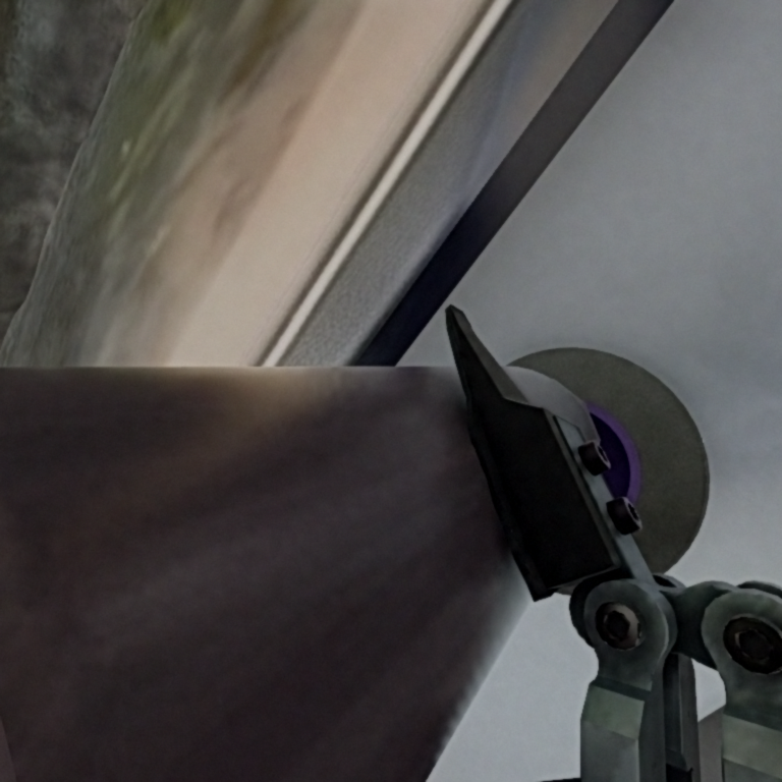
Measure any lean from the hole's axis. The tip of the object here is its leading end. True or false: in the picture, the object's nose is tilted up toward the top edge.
True

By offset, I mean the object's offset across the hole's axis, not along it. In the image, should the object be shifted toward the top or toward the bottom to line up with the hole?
Toward the bottom

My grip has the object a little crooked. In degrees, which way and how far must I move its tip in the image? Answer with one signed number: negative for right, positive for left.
-3°

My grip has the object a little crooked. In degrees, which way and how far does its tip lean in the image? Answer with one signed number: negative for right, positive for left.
3°

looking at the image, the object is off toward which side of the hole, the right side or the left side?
the right side
